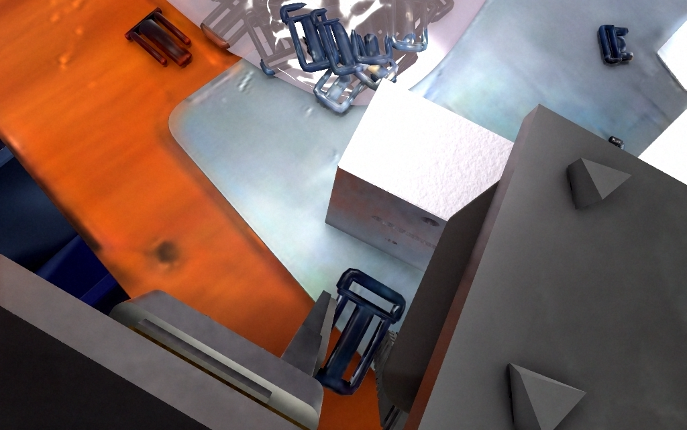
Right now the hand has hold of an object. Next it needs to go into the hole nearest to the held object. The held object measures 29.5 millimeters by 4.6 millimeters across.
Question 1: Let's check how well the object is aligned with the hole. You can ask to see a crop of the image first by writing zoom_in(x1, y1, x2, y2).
zoom_in(270, 110, 590, 430)
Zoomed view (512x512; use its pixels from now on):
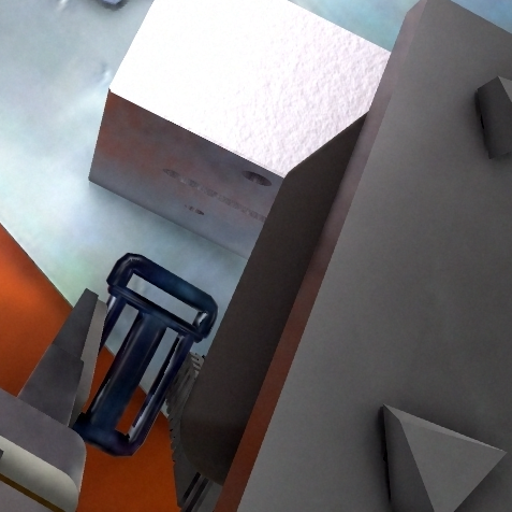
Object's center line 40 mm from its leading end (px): [95, 427]

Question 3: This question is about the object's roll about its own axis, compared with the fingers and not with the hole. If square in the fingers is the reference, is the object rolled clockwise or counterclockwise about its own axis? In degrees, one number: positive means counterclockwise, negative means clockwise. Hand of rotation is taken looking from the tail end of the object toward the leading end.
-11.5

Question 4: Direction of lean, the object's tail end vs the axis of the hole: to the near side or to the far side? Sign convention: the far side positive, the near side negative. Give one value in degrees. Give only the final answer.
0.1

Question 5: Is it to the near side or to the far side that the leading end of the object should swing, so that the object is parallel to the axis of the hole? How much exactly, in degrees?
Far side, 0.1°
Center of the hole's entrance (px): [219, 197]
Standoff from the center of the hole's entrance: 22.0 mm
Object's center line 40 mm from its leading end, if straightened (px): [103, 432]

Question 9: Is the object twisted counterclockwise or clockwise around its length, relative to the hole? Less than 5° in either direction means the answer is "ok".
Clockwise

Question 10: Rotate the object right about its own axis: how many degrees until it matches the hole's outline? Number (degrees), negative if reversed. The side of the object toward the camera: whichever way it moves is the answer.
-11.0
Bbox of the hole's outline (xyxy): [162, 168, 277, 225]
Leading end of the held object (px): [175, 275]

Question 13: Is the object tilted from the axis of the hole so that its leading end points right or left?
Right

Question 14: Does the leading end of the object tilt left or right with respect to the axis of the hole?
Right
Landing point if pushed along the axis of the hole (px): [211, 196]

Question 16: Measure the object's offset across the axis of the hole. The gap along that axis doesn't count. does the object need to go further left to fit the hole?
no

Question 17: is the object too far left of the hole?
yes

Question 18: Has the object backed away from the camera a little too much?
Yes

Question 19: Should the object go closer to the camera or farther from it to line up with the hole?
Closer
